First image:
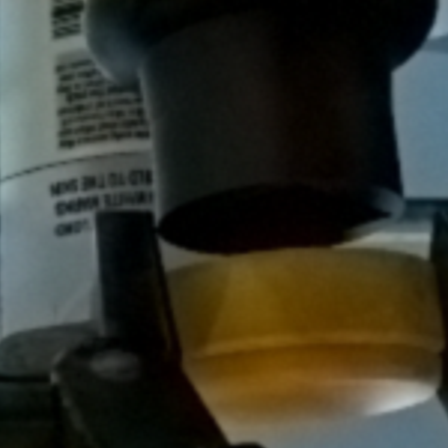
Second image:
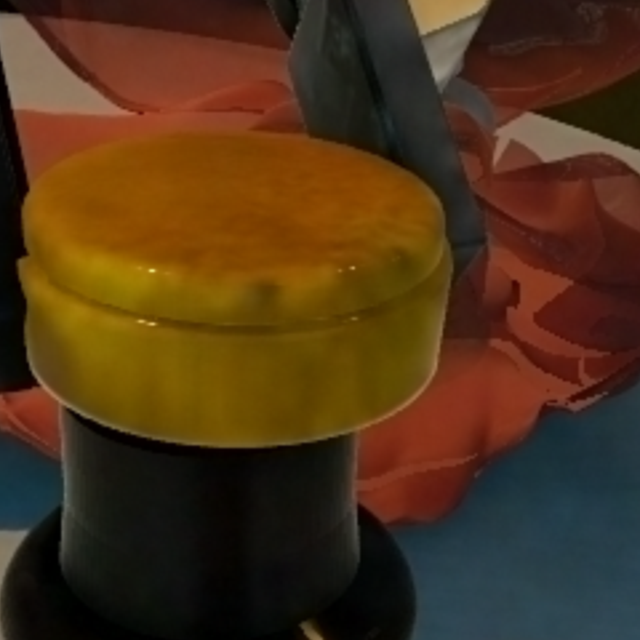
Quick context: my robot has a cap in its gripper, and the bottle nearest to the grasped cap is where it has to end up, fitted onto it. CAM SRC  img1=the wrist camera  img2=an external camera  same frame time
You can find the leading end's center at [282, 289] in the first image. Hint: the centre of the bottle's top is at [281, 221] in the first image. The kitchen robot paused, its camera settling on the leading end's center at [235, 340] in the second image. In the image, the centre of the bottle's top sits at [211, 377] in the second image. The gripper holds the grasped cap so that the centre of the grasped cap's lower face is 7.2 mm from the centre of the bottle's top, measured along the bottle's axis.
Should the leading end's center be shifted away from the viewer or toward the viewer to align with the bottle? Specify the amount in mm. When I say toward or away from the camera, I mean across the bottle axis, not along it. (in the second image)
6 mm away
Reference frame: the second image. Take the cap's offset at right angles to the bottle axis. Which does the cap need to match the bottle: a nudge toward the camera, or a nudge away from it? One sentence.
It needs a nudge away from the camera.
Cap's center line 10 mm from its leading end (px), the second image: [236, 245]
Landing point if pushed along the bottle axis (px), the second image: [235, 404]
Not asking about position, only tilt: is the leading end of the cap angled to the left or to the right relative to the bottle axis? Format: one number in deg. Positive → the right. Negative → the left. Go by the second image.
0
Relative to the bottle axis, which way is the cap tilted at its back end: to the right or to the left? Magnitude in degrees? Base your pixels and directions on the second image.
0°
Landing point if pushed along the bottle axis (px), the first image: [278, 235]
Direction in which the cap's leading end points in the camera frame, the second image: [-0.06, 0.85, 0.52]
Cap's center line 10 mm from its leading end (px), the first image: [288, 366]
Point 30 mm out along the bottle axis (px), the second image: [209, 92]
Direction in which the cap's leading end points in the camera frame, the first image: [-0.02, -0.92, 0.40]
